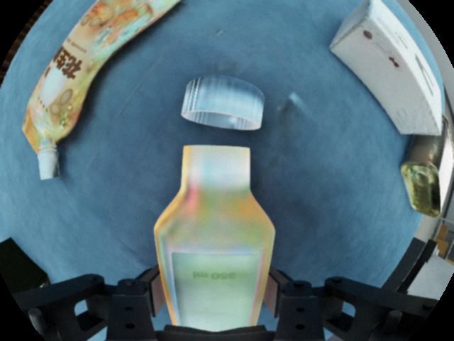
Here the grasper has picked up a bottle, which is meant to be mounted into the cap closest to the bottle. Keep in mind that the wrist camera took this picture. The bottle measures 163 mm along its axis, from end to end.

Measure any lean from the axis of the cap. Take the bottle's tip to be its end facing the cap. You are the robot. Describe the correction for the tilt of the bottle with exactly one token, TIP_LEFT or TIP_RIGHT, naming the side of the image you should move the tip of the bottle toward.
TIP_RIGHT
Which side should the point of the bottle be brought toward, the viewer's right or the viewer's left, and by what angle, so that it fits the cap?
The viewer's right, 7°
